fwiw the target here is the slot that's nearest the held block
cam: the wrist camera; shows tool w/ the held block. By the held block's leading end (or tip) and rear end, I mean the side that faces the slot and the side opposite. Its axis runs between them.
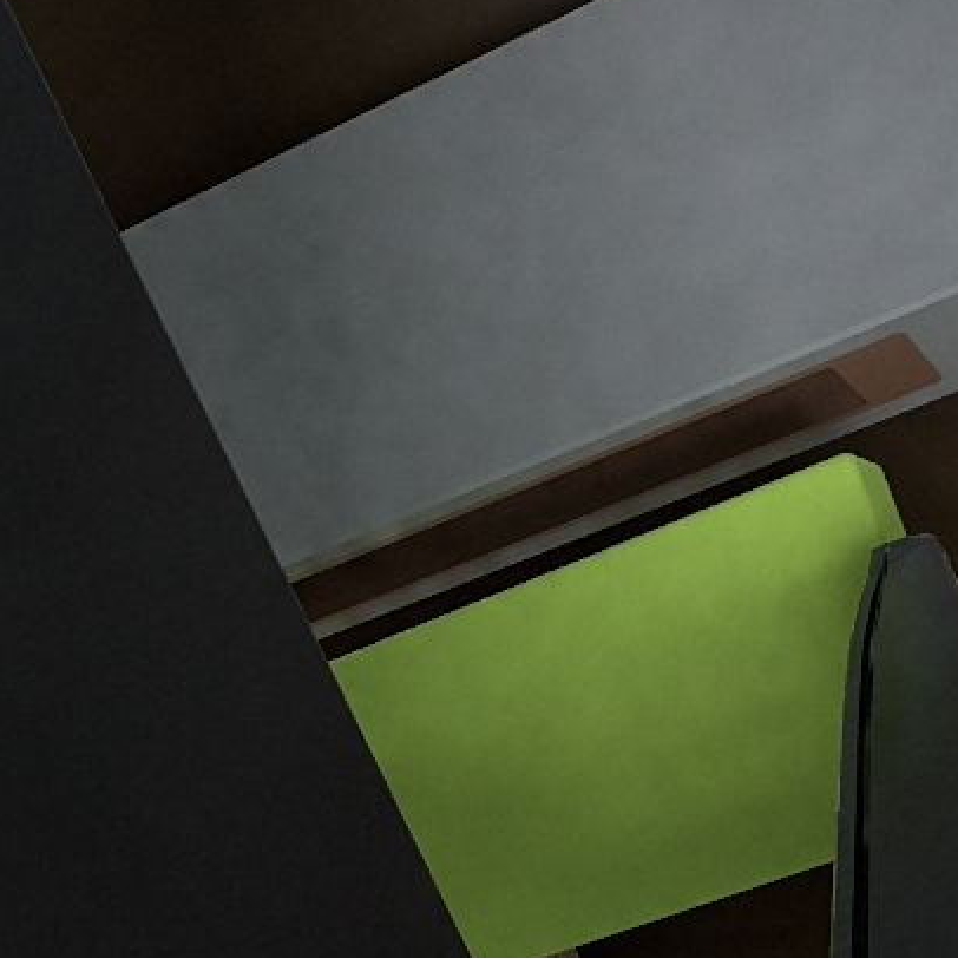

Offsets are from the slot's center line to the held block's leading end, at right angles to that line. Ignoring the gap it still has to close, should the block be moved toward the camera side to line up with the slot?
No

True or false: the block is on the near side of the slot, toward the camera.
True

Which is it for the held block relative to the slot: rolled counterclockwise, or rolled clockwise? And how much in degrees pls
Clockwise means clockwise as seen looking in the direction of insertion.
0°

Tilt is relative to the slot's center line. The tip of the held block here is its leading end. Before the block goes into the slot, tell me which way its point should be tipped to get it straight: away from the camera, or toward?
Away

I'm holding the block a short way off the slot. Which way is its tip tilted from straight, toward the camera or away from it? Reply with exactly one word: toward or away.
toward
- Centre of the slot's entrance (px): (545, 507)
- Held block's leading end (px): (535, 588)
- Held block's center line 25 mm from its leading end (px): (640, 892)
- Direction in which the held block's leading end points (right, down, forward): [-0.32, -0.94, 0.12]
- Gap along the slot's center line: 10.7 mm
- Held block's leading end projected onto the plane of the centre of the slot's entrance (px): (502, 464)
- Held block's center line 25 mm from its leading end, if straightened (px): (617, 896)
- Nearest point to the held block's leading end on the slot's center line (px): (576, 622)
